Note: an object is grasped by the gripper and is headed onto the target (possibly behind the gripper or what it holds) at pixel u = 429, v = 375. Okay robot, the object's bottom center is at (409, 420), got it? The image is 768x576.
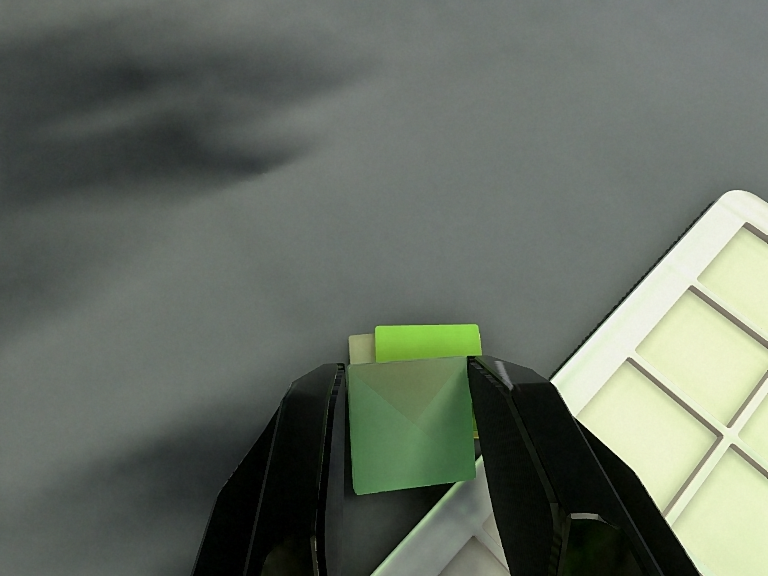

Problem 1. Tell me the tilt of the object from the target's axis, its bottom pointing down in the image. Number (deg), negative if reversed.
-21
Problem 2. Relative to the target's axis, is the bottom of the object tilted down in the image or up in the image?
Up
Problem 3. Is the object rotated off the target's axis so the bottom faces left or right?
Left
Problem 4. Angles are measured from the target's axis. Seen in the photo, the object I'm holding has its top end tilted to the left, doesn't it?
No
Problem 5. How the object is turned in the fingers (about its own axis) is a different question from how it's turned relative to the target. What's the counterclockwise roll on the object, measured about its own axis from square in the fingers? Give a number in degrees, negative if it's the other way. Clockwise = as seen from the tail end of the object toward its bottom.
3
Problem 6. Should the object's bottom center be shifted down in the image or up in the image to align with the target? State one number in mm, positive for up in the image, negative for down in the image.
12.5
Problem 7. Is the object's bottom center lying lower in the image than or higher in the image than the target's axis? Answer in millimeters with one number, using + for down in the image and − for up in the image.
12.5
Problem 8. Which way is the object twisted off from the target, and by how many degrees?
Counterclockwise, 4°
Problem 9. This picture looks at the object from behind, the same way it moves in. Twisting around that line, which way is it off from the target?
Counterclockwise.
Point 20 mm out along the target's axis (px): (438, 350)
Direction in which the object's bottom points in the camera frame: [-0.20, 0.05, 0.98]
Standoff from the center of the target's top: 8.8 mm
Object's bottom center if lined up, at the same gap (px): (433, 365)
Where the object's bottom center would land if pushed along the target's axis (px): (407, 427)
